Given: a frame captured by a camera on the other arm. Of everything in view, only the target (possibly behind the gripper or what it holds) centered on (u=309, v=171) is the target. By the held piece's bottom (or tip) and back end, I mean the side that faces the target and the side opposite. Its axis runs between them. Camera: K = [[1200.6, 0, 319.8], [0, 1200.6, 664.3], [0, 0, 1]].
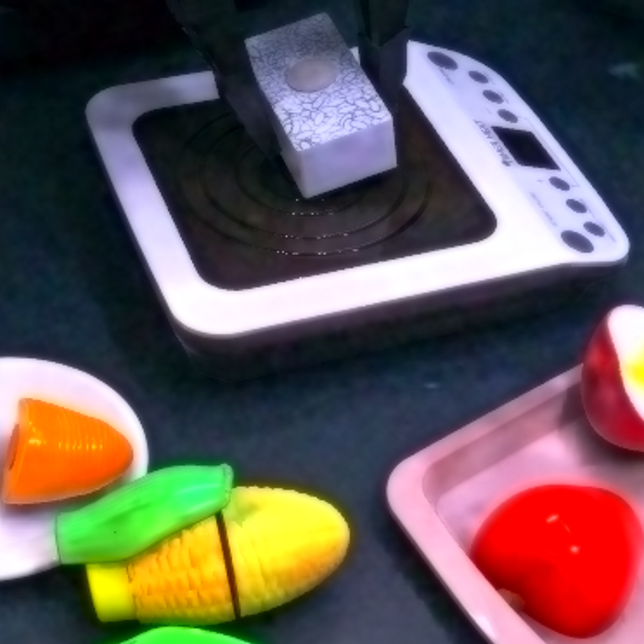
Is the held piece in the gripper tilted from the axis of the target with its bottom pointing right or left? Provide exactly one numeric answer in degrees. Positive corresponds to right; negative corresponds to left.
10
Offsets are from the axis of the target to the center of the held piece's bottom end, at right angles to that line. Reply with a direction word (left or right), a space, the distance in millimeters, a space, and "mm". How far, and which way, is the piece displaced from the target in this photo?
right 3.2 mm
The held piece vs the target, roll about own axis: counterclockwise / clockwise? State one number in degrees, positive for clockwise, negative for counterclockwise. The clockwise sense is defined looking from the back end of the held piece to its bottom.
1
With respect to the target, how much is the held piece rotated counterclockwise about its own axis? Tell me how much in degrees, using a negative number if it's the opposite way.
-1
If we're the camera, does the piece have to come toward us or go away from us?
toward us
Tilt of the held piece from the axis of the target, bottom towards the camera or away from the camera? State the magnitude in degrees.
Away, 5°
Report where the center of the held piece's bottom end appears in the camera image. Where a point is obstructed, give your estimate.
[319, 127]
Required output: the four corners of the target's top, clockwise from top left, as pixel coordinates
[70, 90], [407, 36], [572, 260], [182, 343]
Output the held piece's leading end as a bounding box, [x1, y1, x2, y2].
[246, 60, 398, 200]
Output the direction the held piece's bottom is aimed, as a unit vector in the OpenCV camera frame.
[0.13, 0.49, 0.86]
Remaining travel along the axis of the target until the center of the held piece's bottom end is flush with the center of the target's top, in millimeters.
5.9 mm
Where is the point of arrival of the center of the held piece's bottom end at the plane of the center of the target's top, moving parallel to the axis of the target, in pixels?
[318, 141]
